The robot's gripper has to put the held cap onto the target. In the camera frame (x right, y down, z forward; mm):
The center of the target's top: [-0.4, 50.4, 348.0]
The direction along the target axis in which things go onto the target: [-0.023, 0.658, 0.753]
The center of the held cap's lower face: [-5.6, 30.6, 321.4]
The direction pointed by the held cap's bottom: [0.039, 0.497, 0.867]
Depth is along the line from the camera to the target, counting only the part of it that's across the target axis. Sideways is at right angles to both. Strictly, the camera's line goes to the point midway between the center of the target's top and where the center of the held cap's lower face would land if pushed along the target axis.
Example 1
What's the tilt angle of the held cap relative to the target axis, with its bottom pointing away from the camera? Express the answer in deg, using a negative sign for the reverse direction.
11
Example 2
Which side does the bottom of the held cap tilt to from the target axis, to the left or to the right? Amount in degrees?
3 degrees right
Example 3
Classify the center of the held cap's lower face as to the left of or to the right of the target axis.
Left
